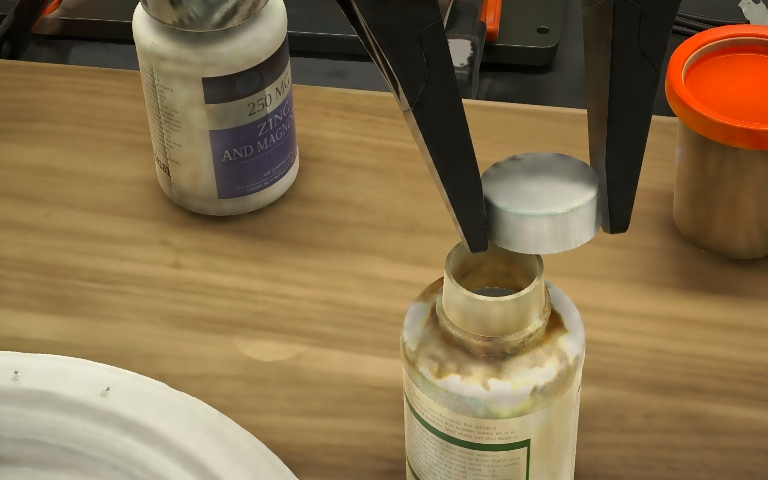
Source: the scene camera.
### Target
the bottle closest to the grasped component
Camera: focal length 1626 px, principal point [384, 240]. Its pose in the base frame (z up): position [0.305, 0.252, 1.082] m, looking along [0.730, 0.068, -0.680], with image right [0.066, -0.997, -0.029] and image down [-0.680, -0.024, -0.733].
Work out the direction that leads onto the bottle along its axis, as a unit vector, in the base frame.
[0.00, 0.00, -1.00]
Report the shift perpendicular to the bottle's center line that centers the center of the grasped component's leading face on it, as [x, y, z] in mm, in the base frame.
[-10.4, 9.9, 0.0]
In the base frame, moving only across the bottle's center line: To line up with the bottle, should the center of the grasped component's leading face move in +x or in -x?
-x
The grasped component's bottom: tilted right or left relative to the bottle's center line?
right
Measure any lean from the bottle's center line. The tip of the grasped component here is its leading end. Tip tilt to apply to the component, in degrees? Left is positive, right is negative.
+2.9°
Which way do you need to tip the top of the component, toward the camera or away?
toward
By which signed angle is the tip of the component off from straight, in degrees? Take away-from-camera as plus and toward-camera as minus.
-9.3°
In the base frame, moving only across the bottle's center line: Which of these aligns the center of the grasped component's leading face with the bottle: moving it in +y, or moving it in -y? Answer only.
+y
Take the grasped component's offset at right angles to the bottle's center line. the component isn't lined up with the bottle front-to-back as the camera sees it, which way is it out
back, away from the camera
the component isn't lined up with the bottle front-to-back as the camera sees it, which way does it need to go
forward, toward the camera
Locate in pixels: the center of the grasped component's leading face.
[539, 222]
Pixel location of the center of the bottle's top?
[494, 265]
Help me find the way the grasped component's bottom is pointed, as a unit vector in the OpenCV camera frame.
[0.07, 0.83, 0.55]
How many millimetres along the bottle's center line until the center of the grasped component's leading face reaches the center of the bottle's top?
3.7 mm
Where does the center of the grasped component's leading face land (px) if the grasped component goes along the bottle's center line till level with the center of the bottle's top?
[539, 234]
